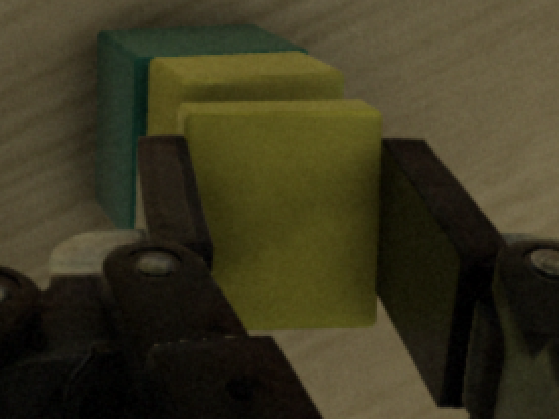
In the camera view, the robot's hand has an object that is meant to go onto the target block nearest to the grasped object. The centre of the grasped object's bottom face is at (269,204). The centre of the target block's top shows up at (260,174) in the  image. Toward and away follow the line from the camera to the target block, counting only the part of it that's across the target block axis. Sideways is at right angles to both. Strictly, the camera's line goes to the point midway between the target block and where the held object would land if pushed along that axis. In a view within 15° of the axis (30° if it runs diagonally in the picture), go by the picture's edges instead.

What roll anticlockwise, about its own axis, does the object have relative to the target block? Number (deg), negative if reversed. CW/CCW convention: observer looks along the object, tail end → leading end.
1
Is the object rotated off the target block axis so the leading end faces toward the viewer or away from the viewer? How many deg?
Away, 14 degrees
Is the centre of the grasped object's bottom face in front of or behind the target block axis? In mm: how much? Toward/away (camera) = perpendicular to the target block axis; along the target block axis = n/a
In front, 1 mm
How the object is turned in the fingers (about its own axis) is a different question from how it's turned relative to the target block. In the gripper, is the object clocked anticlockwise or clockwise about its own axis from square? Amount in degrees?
Anticlockwise, 1 degree
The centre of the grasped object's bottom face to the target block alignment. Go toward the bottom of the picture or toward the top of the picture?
Up
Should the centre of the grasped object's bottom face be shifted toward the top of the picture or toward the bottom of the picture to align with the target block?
Up
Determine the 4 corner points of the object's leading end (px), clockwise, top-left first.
(177,101), (363,98), (357,304), (177,308)
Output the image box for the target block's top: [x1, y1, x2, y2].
[173, 71, 348, 277]
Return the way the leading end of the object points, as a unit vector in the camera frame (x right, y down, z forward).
[-0.03, -0.16, 0.99]
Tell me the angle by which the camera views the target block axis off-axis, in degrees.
30 degrees
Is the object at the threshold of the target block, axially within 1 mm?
No
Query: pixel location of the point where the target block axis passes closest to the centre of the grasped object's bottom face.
(284,193)
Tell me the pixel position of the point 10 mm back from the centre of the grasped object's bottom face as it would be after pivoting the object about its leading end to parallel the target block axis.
(297,228)
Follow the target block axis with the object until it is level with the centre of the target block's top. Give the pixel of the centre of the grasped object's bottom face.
(245,185)
